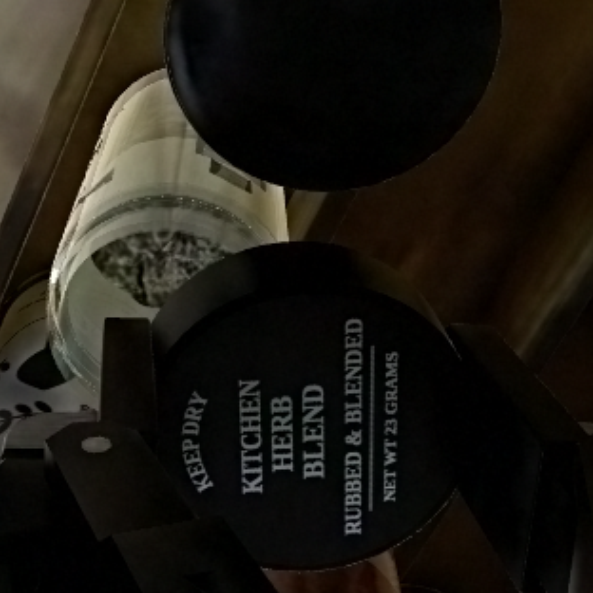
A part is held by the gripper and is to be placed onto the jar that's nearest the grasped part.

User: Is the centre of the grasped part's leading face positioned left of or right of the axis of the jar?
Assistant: Right
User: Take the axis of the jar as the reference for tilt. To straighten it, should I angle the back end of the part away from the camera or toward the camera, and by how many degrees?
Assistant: Away from the camera, 2 degrees
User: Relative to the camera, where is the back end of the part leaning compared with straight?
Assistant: Toward the camera
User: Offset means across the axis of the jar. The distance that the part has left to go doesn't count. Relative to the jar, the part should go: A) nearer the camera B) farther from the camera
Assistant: B
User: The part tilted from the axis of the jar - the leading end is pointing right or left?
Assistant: Left
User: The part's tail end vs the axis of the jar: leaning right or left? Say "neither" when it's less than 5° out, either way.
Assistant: Right
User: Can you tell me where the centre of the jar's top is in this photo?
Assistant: [165, 331]
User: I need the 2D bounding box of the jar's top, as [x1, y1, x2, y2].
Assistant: [47, 221, 287, 432]
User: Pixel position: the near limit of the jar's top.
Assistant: [166, 220]
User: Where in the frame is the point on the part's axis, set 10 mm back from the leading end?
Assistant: [302, 420]
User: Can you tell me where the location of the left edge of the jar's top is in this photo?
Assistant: [45, 325]
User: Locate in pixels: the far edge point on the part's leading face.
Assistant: [284, 516]
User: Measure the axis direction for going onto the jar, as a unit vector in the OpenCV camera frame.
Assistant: [0.14, -0.35, 0.93]
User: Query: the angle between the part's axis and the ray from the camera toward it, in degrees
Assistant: 32
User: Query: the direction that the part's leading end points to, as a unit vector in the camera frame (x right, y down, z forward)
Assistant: [0.02, -0.32, 0.95]
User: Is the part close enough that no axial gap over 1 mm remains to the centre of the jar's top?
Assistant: No
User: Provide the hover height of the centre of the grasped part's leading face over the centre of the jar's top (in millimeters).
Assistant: 24
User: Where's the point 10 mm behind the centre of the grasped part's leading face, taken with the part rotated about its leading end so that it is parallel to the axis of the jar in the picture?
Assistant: [293, 421]
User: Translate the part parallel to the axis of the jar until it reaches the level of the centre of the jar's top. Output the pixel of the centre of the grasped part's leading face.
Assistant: [284, 309]
